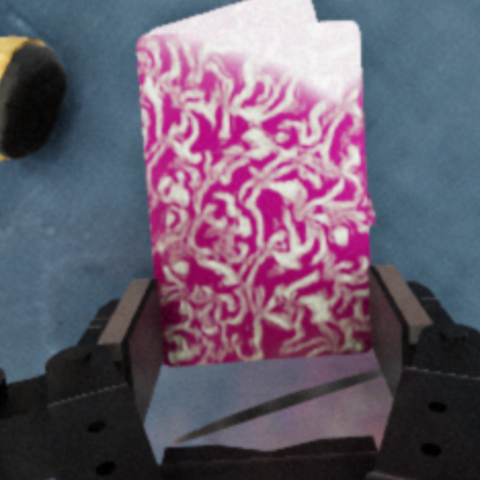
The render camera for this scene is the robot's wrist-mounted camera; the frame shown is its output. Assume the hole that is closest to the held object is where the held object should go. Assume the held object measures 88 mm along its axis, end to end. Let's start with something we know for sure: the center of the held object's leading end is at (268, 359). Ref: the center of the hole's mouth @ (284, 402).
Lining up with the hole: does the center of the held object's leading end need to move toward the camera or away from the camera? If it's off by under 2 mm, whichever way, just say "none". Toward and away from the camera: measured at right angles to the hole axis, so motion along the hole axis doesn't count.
none
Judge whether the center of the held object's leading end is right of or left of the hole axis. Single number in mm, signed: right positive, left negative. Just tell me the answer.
-0.2
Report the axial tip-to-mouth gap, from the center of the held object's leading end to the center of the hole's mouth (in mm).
12.2 mm
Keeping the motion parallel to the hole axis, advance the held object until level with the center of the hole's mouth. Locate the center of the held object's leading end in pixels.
(282, 401)
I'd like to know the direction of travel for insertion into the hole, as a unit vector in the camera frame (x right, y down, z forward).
[0.33, 0.94, 0.08]
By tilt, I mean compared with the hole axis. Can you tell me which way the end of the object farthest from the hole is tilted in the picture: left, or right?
Right
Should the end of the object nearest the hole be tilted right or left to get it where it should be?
right
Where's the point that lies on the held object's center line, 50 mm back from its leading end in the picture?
(256, 174)
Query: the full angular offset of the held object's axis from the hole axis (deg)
15 deg
